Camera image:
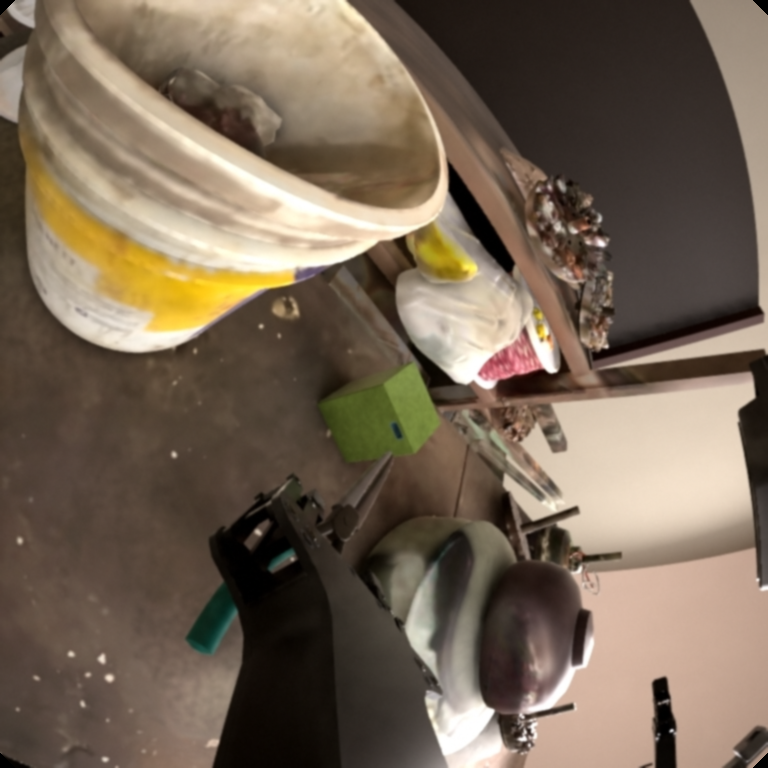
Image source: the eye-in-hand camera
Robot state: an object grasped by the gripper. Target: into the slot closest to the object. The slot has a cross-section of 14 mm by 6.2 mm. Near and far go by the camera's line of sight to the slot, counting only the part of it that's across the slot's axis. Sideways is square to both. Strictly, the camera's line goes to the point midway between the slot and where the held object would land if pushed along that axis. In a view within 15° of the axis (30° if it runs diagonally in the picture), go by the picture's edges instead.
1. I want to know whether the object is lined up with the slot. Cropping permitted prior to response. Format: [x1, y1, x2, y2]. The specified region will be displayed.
[330, 410, 450, 530]
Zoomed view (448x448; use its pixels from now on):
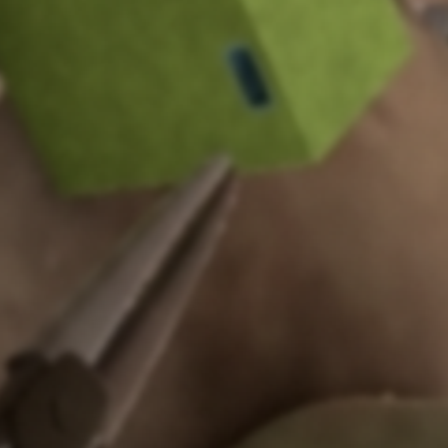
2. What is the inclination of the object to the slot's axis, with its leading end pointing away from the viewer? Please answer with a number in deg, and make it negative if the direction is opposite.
14.0
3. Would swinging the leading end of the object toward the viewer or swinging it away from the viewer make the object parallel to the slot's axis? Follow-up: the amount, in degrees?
toward, 14.0°
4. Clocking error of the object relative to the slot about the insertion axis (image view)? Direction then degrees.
CCW 8.6 deg
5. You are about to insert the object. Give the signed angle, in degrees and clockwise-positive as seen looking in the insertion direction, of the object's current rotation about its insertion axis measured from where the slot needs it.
-8.6°
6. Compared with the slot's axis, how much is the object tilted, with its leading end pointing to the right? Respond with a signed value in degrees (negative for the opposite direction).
-4.5
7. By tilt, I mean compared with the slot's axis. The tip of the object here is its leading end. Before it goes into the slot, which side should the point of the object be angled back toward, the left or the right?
It should be angled back toward the right.
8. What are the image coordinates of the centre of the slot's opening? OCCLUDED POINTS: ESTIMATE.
(249, 78)
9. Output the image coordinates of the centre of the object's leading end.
(229, 164)
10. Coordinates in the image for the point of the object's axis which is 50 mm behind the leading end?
(136, 297)
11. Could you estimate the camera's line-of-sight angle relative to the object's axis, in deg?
32.0°
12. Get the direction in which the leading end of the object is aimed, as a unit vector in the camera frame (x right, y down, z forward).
[0.32, -0.27, 0.91]
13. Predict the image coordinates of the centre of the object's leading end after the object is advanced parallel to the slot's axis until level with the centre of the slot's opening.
(292, 97)
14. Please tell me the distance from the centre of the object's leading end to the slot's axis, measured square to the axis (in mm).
10.5 mm
